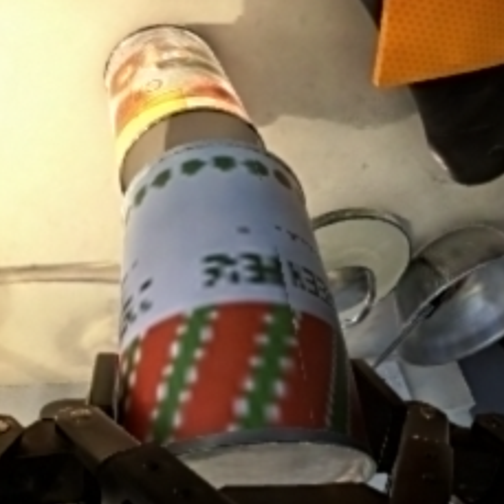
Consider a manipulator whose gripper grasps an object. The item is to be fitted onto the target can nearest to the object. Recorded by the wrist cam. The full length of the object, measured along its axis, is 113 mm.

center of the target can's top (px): [195, 173]
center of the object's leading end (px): [214, 215]
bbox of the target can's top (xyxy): [118, 108, 267, 228]
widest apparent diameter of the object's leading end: 183 px
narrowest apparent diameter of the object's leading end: 137 px
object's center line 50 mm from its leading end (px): [226, 313]
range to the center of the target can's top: 25.7 cm
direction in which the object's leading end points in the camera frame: [0.00, -0.80, 0.60]
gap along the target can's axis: 48.9 mm
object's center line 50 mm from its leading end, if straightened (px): [245, 313]
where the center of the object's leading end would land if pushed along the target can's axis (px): [191, 147]
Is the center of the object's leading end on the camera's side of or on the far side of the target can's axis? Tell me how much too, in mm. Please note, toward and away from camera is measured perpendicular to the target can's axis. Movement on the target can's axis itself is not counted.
camera's side, 16.1 mm
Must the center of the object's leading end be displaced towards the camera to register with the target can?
no
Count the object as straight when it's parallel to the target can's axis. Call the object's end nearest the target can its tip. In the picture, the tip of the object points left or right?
right
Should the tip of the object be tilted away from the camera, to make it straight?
No
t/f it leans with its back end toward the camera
true
